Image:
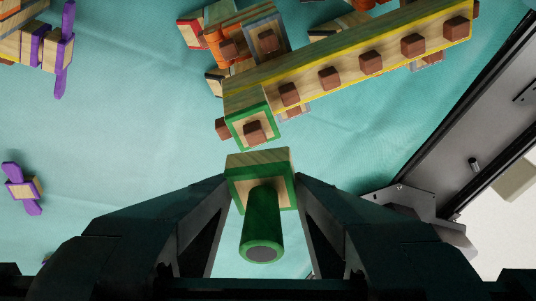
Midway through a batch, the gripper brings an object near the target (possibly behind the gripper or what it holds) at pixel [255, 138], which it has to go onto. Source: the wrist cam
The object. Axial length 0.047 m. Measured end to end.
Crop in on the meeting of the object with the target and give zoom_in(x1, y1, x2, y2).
zoom_in(90, 20, 340, 270)
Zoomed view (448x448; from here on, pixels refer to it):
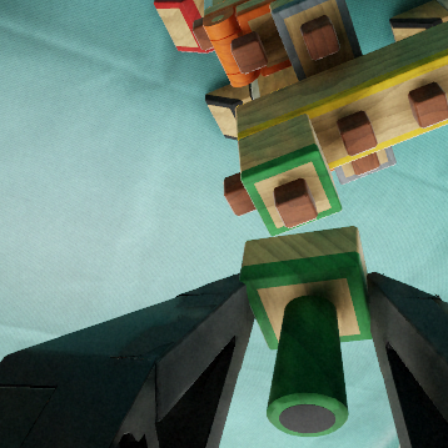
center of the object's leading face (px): (311, 269)
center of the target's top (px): (297, 212)
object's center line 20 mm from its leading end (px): (310, 324)
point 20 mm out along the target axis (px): (304, 245)
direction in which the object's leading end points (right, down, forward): [0.01, -0.68, 0.73]
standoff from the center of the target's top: 50 mm
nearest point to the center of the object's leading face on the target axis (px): (317, 306)
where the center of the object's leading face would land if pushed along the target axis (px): (292, 178)
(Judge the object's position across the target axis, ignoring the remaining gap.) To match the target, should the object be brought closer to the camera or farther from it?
Farther
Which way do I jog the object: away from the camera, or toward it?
away
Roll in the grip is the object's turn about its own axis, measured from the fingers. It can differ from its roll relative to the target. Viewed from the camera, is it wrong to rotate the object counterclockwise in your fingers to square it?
Yes
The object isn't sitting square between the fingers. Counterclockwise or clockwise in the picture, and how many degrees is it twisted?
Counterclockwise, 11.7°
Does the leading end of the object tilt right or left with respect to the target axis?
right
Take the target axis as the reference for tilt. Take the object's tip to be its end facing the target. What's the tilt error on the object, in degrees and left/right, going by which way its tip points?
10.1° right
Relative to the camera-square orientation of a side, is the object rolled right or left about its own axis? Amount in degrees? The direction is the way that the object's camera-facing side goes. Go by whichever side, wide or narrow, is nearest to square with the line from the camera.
13.0° left
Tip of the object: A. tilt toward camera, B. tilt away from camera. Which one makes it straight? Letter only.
B
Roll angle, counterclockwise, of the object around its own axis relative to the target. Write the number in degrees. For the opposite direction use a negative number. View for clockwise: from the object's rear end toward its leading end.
-7.9
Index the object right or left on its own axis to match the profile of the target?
left
